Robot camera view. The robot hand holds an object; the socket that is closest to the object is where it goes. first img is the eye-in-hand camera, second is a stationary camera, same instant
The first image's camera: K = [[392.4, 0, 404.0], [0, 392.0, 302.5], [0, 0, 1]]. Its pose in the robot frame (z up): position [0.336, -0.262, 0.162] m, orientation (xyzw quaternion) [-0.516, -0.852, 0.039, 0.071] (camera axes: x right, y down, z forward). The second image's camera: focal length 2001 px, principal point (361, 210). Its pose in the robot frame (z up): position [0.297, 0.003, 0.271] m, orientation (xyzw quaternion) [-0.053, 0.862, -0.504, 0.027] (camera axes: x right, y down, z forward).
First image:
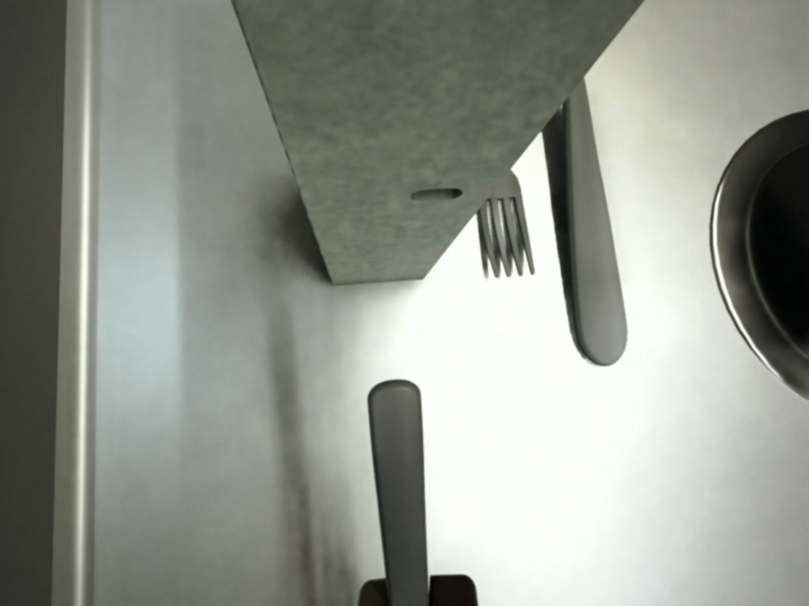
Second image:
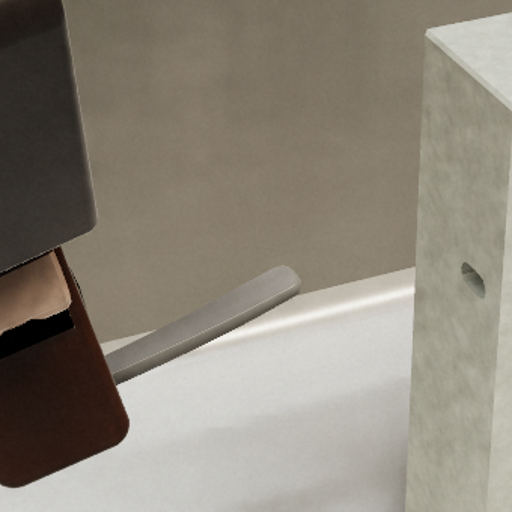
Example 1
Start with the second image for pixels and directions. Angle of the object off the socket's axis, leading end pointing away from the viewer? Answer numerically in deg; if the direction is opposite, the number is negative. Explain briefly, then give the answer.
If it were straight, the object would be seen about 70° from end-on
It's seen about 80° from end-on
Its back end leans 80 - 70 = 10° away from the viewer, so its leading end points toward the viewer
Answer: -10
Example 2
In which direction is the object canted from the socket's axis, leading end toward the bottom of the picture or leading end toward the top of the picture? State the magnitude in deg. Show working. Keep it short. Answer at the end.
Leading end at (297, 275)
20 mm back along its center line: (182, 336)
If it were straight, that would be at (175, 304)
The difference has a component of 32.6 px toward the bottom of the picture
At about 6.62 px/mm, that's 32.6 / 6.62 = 4.9 mm
Its back end leans asin(4.9 / 20) = 14° that way, so its leading end points toward the top of the picture
Answer: 14° up
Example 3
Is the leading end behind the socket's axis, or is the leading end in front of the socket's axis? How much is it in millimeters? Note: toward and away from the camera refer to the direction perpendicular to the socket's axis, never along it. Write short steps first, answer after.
The second image: leading end at (297, 275), socket at (473, 280)
The first image: leading end at (393, 380), socket at (436, 194)
Let g be the gap along the axis, d the offset away from the second image's camera, and s the offset downward in the second image
s ≈ -7.3 mm
In the second image it looks 26.1 mm out along the axis: 0.9 g + 0.43 d + 0.01 s = 26.1
In the first image it looks -8.2 mm across the axis (right is positive): -0.92 d + 0.38 s = -8.2
Solving: g = 26.3 mm, d = 5.9 mm
Answer: 5.9 mm behind
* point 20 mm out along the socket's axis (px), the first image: (451, 329)
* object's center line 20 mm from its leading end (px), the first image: (402, 517)
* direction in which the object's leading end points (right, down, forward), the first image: [-0.06, -0.98, -0.17]
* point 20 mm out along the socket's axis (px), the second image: (358, 309)
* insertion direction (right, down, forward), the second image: [0.90, -0.21, 0.38]
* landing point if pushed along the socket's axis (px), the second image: (447, 239)
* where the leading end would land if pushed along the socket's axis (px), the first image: (376, 190)
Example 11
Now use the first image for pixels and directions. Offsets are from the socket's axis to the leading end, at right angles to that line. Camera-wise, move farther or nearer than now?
Farther
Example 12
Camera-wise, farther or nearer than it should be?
Nearer
